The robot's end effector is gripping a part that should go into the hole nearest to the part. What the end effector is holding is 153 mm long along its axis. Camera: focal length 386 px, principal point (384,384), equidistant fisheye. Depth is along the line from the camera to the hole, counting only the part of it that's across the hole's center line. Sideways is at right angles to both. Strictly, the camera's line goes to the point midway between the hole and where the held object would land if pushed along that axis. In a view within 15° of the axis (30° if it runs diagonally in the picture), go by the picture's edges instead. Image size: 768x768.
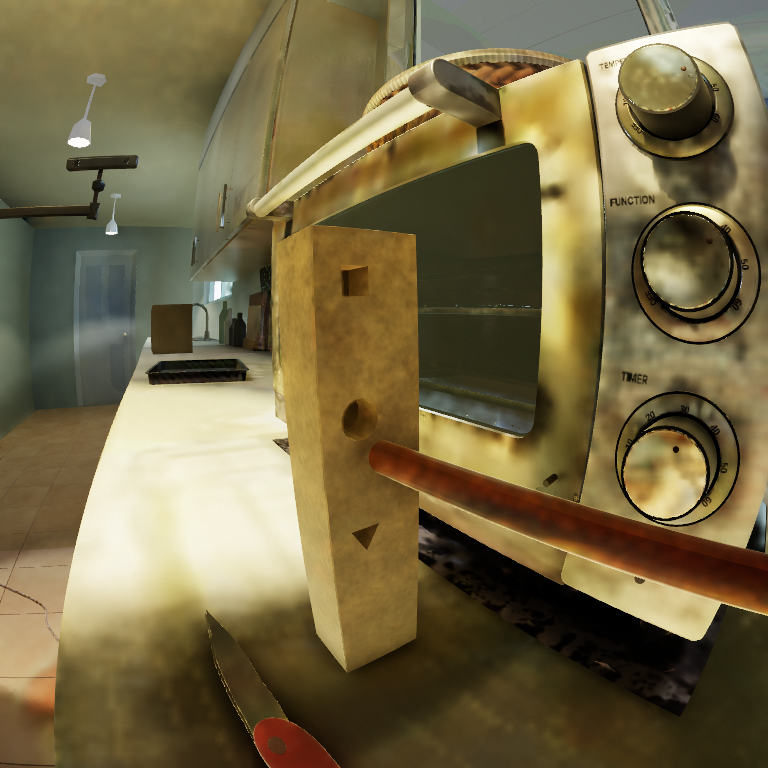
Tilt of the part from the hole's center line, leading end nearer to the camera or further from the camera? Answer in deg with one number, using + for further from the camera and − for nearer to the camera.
-2
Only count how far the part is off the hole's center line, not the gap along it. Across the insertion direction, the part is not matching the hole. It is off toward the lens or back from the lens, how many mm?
Back from the lens, 6 mm.
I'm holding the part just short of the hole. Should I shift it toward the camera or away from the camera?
I should shift it toward the camera.
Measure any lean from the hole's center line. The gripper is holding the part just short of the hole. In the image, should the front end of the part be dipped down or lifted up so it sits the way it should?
up
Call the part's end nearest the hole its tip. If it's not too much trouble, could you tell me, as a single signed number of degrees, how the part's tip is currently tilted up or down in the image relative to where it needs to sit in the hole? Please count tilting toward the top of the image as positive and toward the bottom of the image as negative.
-4°
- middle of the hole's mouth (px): (360,419)
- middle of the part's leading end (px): (378,454)
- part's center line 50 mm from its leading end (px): (535,512)
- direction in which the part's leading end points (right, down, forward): [-0.61, -0.10, 0.78]
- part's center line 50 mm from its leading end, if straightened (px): (525,526)
